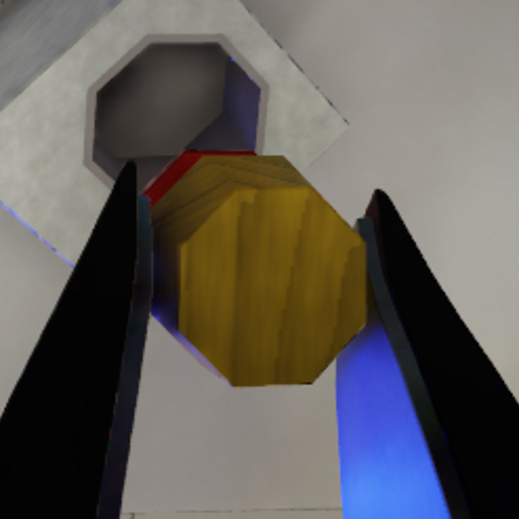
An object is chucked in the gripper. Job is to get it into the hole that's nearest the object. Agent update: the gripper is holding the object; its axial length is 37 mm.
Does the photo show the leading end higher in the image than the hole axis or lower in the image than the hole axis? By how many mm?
lower, 1.7 mm

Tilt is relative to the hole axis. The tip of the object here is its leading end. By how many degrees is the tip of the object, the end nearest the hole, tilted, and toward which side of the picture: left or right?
6.0° to the right

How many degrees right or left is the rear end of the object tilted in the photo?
6.0° left.

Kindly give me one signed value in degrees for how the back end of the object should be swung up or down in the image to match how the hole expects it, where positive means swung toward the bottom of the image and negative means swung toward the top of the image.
+19.7°

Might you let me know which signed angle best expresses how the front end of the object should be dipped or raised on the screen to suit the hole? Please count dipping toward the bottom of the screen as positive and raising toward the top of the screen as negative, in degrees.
-19.7°

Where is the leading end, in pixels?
(213, 232)

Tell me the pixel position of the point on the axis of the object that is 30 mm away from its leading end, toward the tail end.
(259, 272)

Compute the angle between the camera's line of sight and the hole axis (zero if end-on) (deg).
25.7°

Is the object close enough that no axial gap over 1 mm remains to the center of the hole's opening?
no

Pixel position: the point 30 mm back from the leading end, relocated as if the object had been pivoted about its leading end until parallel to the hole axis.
(294, 366)

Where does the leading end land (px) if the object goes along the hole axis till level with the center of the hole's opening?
(156, 136)
